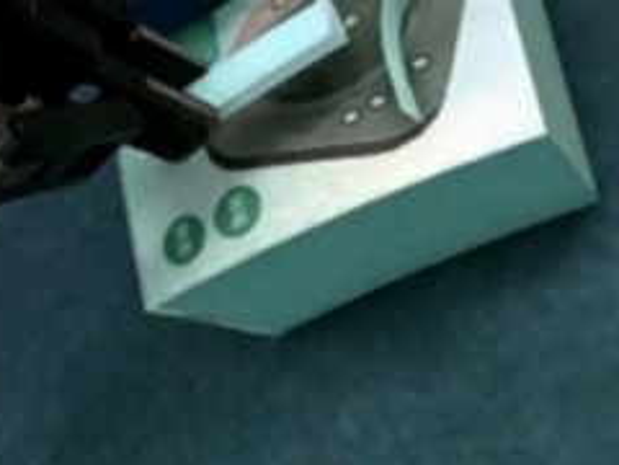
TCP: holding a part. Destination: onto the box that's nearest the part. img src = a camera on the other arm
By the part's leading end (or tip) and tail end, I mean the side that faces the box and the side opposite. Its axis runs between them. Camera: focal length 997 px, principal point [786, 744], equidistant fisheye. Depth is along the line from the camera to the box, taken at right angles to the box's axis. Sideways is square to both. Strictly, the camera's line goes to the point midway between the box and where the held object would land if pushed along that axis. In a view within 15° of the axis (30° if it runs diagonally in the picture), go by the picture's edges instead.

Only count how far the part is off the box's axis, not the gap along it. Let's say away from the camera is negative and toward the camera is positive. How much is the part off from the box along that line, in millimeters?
-5.2 mm

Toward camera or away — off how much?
5.2 mm away from the camera.

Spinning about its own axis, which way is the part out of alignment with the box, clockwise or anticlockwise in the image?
It's out anticlockwise.

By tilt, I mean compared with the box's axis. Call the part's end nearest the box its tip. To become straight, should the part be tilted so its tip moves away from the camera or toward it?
It should be tilted so its tip moves away from the camera.

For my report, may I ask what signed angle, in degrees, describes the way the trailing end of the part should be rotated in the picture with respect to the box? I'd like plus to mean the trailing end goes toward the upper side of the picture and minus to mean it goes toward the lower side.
-7°

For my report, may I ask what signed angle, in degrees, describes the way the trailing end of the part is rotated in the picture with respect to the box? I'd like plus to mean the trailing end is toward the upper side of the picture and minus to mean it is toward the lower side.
+7°

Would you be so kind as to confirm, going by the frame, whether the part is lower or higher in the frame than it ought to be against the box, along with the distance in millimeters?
Lower, 10.3 mm

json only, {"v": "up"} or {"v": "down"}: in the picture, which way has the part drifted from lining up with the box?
{"v": "down"}
